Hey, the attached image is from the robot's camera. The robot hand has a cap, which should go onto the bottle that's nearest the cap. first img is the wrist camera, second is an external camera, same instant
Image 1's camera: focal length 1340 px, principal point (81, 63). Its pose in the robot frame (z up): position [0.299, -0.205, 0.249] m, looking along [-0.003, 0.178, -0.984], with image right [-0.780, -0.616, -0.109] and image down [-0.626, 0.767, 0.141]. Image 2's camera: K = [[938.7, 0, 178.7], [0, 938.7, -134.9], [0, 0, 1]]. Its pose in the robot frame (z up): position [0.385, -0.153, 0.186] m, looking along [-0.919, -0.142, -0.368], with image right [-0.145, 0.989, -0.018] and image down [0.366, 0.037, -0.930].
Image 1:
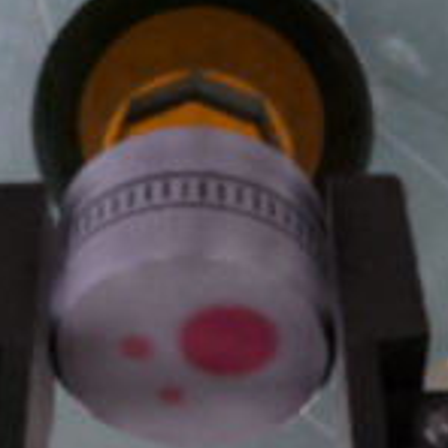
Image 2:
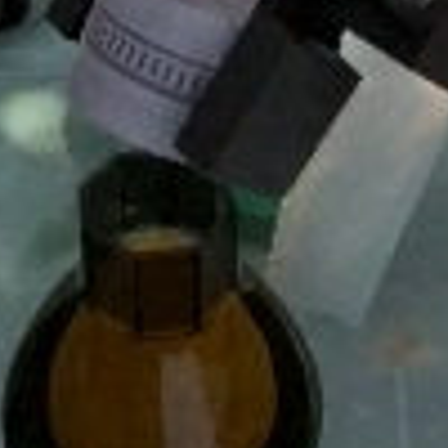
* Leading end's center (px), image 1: (191, 232)
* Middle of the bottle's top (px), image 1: (194, 188)
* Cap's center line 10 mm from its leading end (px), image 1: (190, 296)
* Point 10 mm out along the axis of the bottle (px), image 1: (191, 208)
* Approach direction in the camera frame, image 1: [0.11, -0.14, 0.98]
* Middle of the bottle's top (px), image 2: (156, 198)
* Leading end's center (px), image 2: (163, 111)
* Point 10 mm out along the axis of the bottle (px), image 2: (154, 140)
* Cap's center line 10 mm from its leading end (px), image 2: (188, 45)
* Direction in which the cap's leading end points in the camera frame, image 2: [-0.34, 0.93, 0.11]
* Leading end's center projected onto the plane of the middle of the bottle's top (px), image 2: (166, 193)
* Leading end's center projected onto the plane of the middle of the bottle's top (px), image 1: (194, 201)
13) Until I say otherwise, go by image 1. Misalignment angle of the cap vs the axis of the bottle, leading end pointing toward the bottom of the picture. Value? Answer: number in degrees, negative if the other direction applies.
-25.5
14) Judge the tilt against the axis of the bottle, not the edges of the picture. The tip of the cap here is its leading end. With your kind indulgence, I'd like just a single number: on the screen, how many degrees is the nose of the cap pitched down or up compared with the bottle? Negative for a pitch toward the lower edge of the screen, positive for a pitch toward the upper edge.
+25.5°
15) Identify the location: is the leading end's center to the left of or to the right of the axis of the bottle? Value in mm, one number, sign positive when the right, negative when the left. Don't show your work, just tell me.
+0.1
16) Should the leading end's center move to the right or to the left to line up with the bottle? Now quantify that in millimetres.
0.1 mm left
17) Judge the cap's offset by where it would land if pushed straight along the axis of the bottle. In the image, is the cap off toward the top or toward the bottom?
Bottom
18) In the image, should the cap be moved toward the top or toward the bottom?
Top
